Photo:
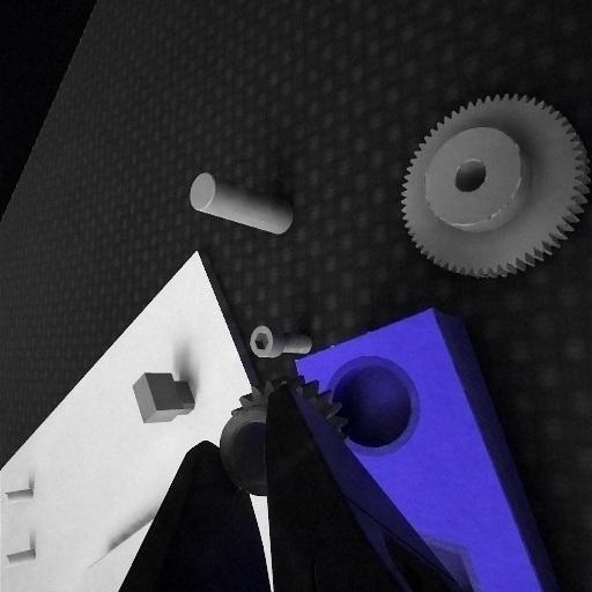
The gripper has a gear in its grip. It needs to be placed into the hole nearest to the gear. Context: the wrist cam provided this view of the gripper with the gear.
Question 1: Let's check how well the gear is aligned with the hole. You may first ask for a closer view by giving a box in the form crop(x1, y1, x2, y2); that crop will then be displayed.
crop(230, 240, 510, 520)
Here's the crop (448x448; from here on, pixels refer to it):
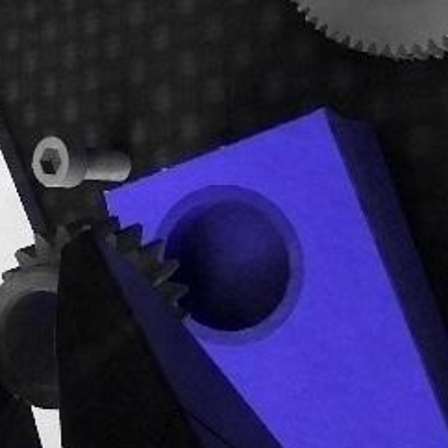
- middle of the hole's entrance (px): [224, 264]
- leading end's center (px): [107, 300]
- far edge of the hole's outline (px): [164, 277]
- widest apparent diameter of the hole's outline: 134 px
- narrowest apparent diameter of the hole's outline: 125 px
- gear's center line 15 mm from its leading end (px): [63, 327]
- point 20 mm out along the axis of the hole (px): [192, 270]
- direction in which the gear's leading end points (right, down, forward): [0.34, 0.03, 0.94]
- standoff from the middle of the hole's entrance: 57 mm
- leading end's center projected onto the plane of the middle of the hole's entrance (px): [226, 272]

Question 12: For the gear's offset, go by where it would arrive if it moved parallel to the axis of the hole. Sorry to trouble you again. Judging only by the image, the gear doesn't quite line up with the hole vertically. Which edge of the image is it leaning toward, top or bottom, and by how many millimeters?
Bottom, 2 mm

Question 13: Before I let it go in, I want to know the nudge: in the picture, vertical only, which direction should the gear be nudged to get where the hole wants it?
Up

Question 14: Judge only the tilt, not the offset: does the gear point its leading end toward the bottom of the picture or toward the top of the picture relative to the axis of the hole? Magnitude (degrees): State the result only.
up, 7 degrees

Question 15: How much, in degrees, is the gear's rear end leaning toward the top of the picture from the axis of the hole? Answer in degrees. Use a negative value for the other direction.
-7
